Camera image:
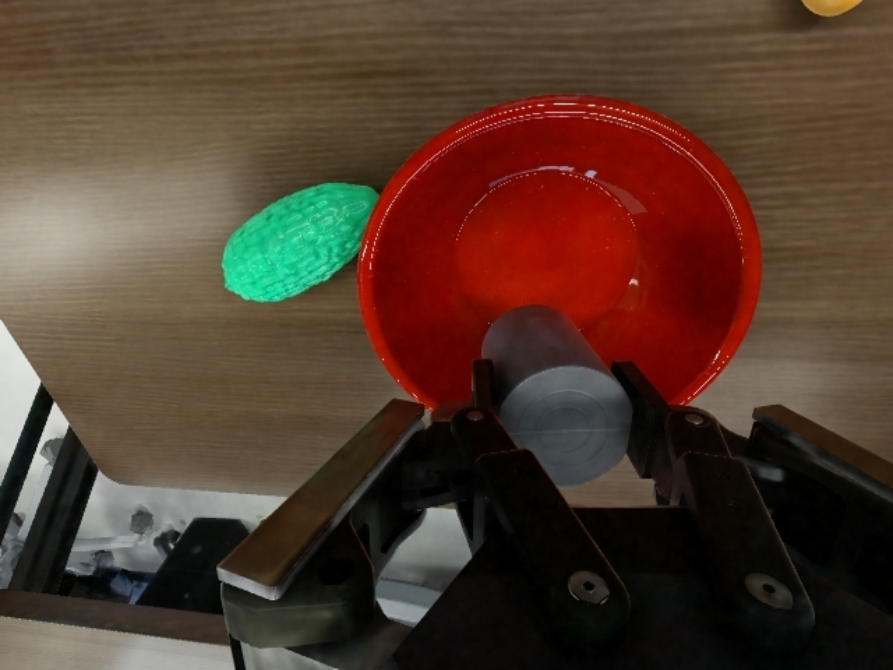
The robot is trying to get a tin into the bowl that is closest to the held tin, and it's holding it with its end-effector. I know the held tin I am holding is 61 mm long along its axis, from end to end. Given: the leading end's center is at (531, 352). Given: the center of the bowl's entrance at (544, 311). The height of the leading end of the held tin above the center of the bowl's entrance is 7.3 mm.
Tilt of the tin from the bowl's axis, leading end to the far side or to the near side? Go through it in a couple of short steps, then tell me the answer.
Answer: Leading end at (531, 352)
50 mm back along its center line: (556, 413)
If it were straight, that would be at (531, 437)
The difference has a component of 21.4 px to the near side
At about 2.27 px/mm, that's 21.4 / 2.27 = 9.4 mm
Its tail end leans asin(9.4 / 50) = 11° that way, so its leading end points to the far side
Final answer: Far side

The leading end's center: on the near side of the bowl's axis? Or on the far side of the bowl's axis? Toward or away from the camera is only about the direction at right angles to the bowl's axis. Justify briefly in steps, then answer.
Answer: Leading end at (531, 352), bowl at (544, 311)
Gap along the axis ≈ 7.3 mm
Pushed straight in, it lands at (531, 343)
Its miss has a component of 31.7 px to the far side
Scale that way ≈ 2.02 px/mm
Offset = 31.7 / 2.02 = 15.7 mm
Final answer: Far side

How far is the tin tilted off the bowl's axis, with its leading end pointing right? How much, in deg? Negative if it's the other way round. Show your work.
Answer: Leading end at (531, 352)
50 mm back along its center line: (556, 413)
If it were straight, that would be at (531, 437)
The difference has a component of 25.1 px right
At about 3.11 px/mm, that's 25.1 / 3.11 = 8.1 mm
Its tail end leans asin(8.1 / 50) = 9° that way, so its leading end points left
Final answer: -9

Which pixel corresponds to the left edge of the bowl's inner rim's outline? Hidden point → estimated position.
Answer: (372, 316)

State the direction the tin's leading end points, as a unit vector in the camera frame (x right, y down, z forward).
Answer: [0.00, -0.36, 0.93]

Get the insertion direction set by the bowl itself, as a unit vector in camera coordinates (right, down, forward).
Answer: [0.15, -0.54, 0.83]

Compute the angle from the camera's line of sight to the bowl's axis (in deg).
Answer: 30

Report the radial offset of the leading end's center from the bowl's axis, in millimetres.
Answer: 16.7
